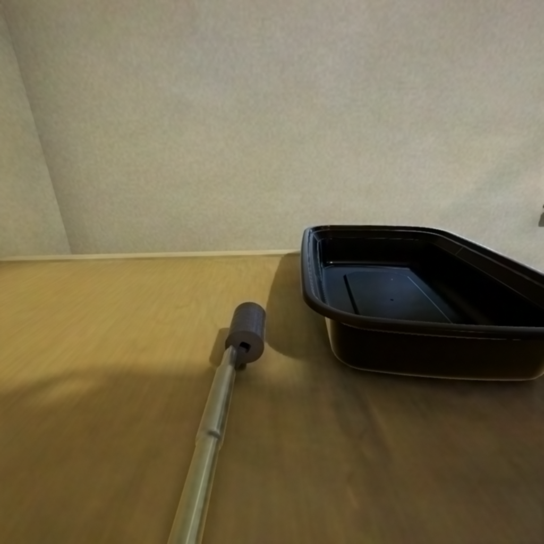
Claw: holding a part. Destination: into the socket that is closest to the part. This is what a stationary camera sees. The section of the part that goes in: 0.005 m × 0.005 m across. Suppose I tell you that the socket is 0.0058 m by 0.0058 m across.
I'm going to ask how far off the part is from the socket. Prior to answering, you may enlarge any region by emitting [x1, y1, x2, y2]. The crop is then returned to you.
[190, 320, 290, 420]
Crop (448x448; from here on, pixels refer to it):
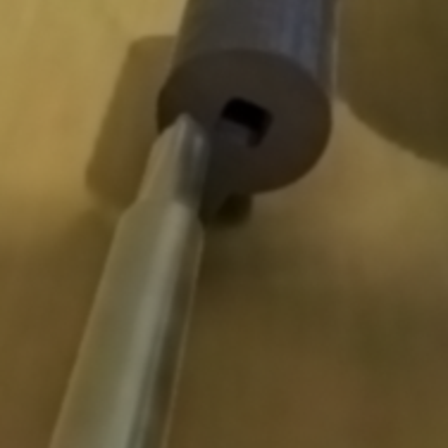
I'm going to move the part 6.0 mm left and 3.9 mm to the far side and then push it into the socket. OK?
Not yet. That move goes the wrong way. Tilt the part's rear end 9° to the far side, pivoting on its leading end. Turn it 14° counterclockwise, as seen from its rear end. Move the part 6.0 mm right and 3.9 mm to the far side. Then push it straight in.
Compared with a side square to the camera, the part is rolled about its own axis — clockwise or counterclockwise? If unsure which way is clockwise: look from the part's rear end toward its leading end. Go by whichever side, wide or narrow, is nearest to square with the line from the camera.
Clockwise
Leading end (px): [188, 120]
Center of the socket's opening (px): [243, 123]
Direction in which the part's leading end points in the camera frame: [-0.02, -0.21, 0.98]
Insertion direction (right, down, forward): [0.01, -0.35, 0.94]
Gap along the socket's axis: 6.7 mm
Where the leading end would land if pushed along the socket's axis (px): [196, 85]
